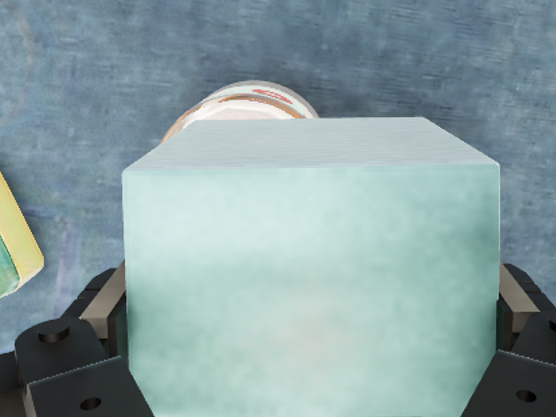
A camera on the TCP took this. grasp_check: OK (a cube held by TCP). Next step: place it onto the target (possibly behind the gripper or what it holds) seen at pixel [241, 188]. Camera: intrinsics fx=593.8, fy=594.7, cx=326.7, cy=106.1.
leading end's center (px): (310, 233)
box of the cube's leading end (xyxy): [190, 116, 425, 348]
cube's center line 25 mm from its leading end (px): (310, 262)
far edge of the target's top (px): (223, 274)
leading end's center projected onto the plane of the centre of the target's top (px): (311, 159)
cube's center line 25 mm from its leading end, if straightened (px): (309, 269)
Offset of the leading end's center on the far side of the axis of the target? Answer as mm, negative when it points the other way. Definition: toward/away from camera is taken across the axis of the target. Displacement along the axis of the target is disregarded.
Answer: -20
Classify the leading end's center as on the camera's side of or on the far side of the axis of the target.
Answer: camera's side
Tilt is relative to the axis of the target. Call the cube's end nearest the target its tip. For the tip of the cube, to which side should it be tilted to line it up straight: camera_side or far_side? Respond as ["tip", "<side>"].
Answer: ["tip", "camera_side"]
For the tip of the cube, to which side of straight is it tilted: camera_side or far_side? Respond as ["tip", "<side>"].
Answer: ["tip", "far_side"]
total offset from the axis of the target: 35 mm
